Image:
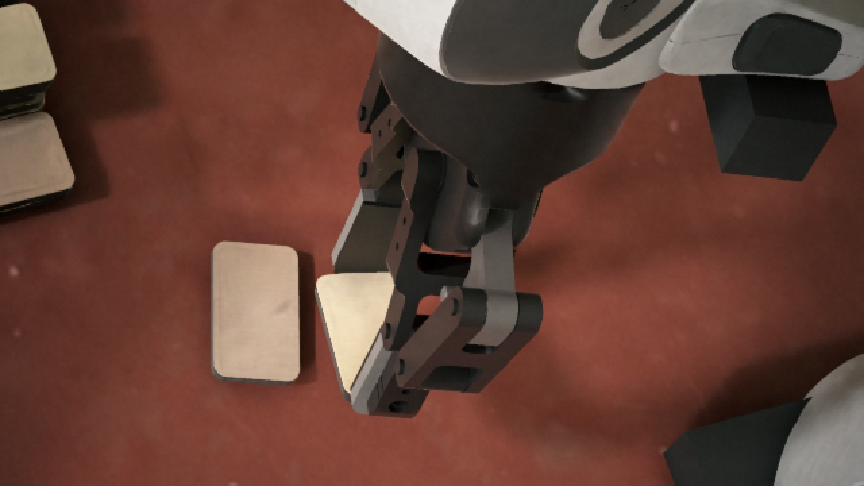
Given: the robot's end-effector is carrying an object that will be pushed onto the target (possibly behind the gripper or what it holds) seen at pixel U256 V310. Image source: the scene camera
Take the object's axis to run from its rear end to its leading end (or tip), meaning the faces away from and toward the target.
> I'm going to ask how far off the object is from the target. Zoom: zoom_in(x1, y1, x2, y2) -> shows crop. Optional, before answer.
zoom_in(110, 66, 530, 486)
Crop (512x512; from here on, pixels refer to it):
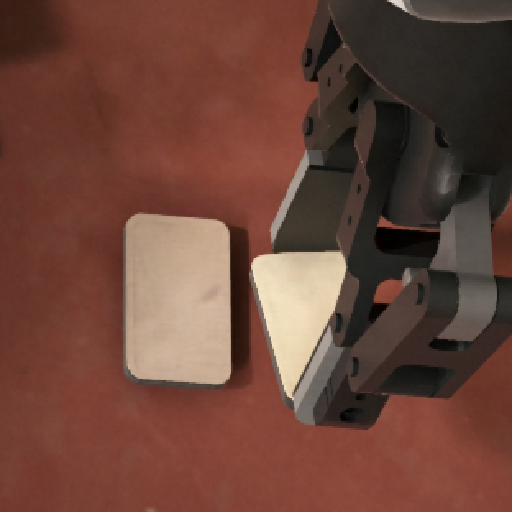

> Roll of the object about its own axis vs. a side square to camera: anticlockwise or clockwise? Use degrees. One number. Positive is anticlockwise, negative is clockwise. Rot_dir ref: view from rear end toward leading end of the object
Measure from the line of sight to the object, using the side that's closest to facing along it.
23

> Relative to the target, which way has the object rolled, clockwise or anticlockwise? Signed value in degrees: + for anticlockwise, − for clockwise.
9

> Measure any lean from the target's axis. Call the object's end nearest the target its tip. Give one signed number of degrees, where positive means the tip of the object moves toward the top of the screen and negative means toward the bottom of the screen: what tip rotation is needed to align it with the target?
15

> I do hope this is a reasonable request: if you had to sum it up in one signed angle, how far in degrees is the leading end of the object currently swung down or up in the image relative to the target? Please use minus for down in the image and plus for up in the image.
-15°

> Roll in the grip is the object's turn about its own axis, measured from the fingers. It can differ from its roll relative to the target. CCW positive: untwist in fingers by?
-6°

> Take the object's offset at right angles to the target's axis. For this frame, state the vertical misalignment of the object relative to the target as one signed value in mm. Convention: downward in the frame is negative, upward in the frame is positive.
-20 mm

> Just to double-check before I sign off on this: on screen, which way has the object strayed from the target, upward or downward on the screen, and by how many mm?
Downward, 20 mm

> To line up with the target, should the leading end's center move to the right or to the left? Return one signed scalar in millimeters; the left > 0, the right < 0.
30

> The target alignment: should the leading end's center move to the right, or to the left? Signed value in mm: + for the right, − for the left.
-30

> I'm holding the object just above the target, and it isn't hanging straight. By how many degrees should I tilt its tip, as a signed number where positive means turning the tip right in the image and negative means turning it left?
-7°
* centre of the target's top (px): x=179, y=297
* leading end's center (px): x=319, y=333
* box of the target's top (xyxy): [126, 210, 232, 385]
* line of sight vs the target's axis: 25 degrees
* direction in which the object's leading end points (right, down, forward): [-0.14, 0.62, 0.77]
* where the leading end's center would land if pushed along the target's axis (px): x=287, y=378
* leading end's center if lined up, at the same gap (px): x=208, y=250
